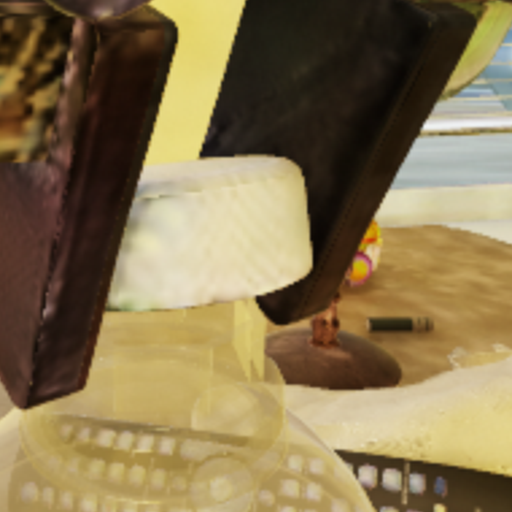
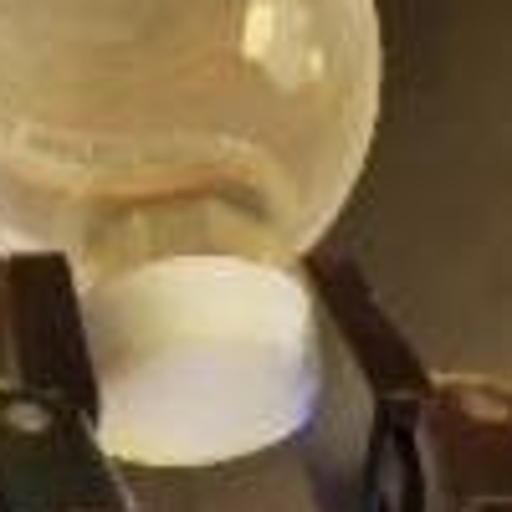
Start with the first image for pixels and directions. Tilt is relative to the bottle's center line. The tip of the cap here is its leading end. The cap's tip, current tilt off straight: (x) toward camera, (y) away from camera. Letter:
x
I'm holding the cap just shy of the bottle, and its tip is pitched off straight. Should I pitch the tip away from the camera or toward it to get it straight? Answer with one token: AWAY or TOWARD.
AWAY
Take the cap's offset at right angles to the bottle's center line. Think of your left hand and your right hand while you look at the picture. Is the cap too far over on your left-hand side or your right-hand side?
It's too far over on the right-hand side.
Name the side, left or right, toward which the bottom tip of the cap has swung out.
right
